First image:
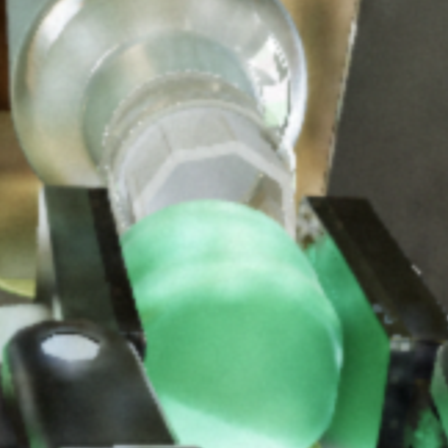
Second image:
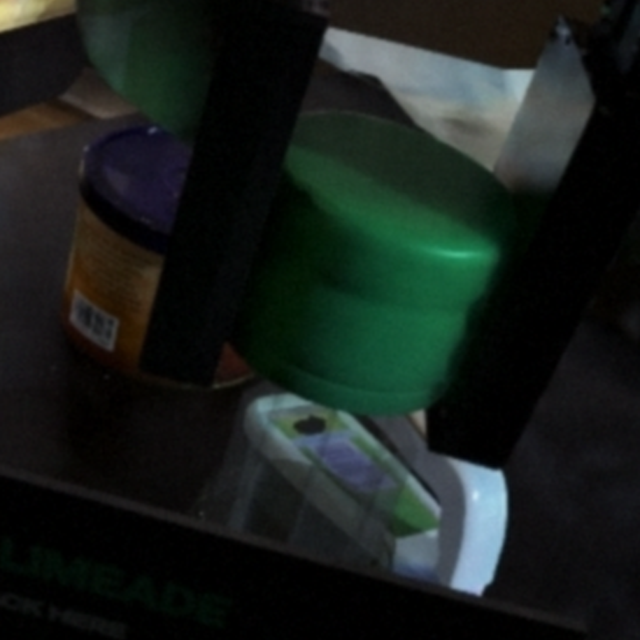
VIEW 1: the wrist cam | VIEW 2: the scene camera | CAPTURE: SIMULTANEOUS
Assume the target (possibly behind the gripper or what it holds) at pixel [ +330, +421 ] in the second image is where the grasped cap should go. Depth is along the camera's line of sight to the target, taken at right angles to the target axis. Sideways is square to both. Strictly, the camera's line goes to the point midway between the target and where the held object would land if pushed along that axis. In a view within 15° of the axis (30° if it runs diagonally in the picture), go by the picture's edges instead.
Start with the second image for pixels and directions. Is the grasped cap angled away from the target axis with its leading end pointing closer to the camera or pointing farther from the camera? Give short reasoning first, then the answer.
If it were straight, the grasped cap would be seen about 64° from end-on
It's seen about 59° from end-on
Its tail end leans 64 - 59 = 5° closer to the camera, so its leading end points farther from the camera
Answer: Farther
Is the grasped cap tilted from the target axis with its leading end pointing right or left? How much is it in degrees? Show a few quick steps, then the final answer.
Leading end at [333, 337]
10 mm back along its center line: [367, 253]
If it were straight, that would be at [362, 247]
The difference has a component of 6.6 px right
At about 10.46 px/mm, that's 6.6 / 10.46 = 0.6 mm
Its tail end leans asin(0.6 / 10) = 3° that way, so its leading end points left
Answer: 3 deg left
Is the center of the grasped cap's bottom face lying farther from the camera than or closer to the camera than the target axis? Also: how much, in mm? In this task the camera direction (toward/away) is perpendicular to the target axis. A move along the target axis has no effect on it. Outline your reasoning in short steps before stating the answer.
The second image: leading end at [333, 337], target at [330, 421]
The first image: leading end at [199, 300], target at [216, 221]
Let g be the gap along the axis, d the offset away from the second image's camera, and s the offset to the right in the second image
s ≈ -2.3 mm
In the second image it looks 8.1 mm out along the axis: 0.87 g + 0.5 d + 0.01 s = 8.1
In the first image it looks 7.5 mm out along the axis: 0.34 g - 0.76 d + 0.56 s = 7.5
Solving: g = 12.7 mm, d = -5.9 mm
Answer: 5.9 mm closer
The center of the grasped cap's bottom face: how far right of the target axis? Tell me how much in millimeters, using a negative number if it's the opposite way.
-2.3
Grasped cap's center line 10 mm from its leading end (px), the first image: [214, 343]
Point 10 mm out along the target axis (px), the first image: [228, 249]
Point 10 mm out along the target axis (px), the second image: [355, 343]
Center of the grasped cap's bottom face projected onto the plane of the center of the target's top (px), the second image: [301, 440]
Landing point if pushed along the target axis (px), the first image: [185, 262]
